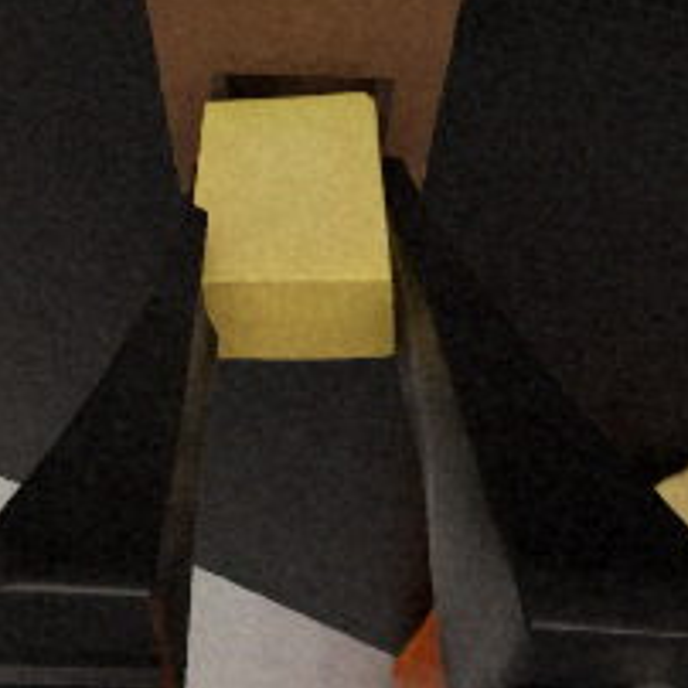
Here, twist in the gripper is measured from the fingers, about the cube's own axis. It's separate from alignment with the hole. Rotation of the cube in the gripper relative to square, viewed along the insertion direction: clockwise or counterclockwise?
Counterclockwise
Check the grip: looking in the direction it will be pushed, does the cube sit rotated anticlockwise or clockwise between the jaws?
It sits rotated anticlockwise between the jaws.
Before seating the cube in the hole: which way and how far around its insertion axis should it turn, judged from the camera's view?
clockwise 7°
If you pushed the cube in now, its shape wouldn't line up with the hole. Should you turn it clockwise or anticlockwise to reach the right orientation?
Turn it clockwise.
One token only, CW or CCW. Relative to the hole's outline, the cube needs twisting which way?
CW
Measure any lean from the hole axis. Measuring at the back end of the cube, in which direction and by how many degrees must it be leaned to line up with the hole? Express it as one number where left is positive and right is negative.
+2°
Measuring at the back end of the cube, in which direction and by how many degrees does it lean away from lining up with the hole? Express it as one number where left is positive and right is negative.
-2°
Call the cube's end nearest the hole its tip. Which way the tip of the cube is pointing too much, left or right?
It points too much to the left.
